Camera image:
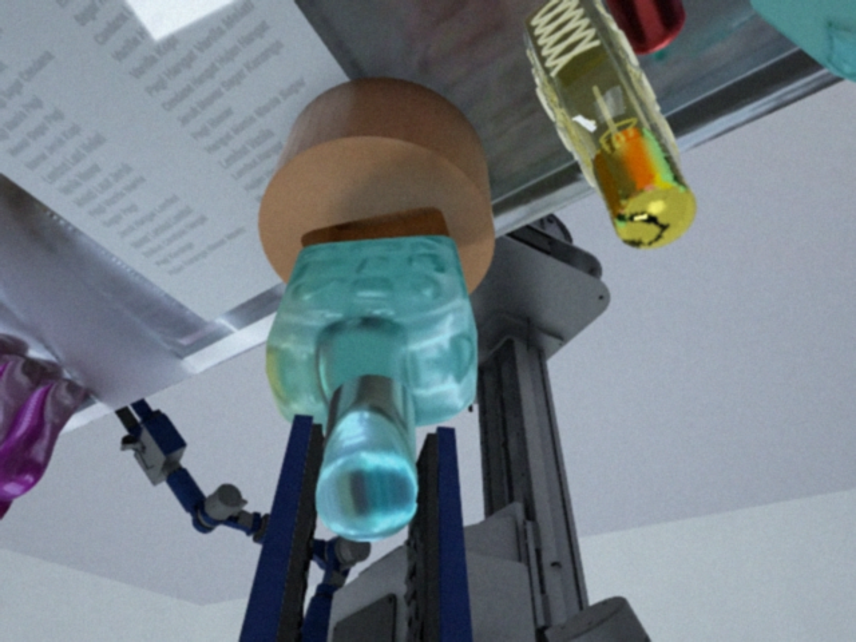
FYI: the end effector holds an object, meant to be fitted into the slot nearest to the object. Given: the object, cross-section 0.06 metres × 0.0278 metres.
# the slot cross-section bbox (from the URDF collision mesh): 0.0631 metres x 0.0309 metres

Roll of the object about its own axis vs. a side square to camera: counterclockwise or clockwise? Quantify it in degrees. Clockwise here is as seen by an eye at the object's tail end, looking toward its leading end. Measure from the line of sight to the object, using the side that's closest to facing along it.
Counterclockwise, 9 degrees

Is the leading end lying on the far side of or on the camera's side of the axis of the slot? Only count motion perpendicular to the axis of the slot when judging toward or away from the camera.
Camera's side

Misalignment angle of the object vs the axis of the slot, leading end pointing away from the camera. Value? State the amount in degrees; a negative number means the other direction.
15

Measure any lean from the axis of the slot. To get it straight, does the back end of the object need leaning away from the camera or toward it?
Away from the camera

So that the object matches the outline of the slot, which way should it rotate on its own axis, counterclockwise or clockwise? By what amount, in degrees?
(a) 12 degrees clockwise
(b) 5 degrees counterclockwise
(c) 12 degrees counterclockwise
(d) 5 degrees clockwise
c

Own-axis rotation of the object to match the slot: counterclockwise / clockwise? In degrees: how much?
Counterclockwise, 12 degrees

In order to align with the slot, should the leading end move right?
No

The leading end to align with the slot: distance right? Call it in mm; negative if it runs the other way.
-2

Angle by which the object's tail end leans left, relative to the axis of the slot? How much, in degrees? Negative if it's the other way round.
-2
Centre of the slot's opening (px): (377, 247)
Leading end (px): (380, 270)
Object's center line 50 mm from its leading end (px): (376, 345)
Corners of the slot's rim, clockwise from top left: (295, 233), (440, 202), (456, 260), (324, 284)
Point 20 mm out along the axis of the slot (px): (373, 278)
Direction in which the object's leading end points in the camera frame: [-0.05, -0.54, 0.84]
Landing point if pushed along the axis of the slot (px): (385, 231)
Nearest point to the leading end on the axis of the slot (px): (372, 286)
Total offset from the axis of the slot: 9 mm
